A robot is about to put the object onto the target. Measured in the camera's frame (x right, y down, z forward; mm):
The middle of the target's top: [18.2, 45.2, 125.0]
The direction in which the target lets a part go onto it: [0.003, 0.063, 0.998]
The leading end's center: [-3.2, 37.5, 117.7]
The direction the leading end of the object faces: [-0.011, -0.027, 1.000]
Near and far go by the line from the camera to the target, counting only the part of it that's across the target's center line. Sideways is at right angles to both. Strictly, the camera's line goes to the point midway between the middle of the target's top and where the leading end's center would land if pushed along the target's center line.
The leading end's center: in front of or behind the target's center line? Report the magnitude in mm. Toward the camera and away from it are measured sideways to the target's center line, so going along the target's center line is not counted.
in front, 11 mm
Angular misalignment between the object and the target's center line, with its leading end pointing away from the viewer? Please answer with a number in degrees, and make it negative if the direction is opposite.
-5
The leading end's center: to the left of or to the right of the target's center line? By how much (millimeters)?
left, 19 mm
